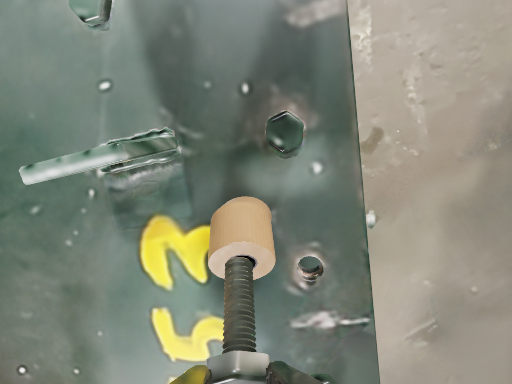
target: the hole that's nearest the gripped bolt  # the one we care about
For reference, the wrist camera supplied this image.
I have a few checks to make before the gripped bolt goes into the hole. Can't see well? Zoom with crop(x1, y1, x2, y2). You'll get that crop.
crop(80, 124, 340, 384)
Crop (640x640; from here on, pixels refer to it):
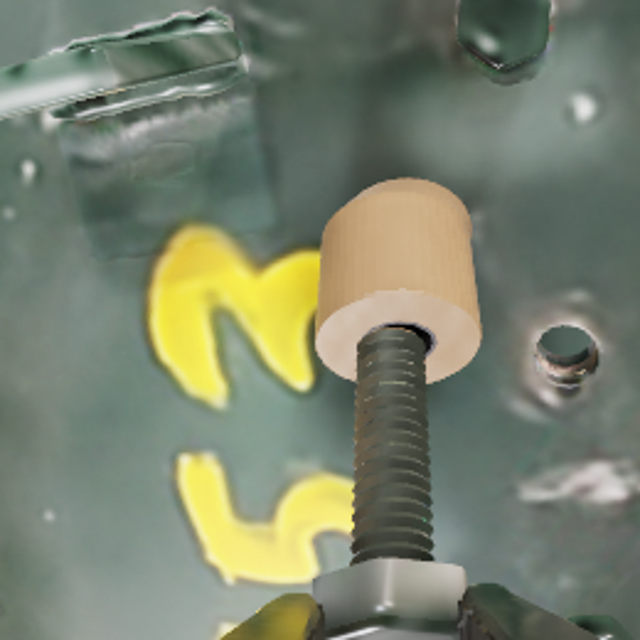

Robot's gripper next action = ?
Shift the gripped bolt 1.2 mm right and 17.4 mm farther from the camera. Then slide it straight in.
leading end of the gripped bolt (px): (390, 343)
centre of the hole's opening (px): (398, 343)
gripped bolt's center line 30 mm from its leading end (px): (392, 586)
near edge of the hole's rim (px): (398, 323)
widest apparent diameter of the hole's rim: 68 px
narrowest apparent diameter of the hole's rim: 39 px
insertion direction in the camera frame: [-0.06, -0.68, 0.73]
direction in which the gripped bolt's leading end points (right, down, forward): [-0.05, -0.69, 0.72]

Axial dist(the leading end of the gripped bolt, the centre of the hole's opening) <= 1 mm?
no
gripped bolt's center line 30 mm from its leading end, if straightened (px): (395, 584)
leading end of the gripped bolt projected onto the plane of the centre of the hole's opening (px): (389, 276)
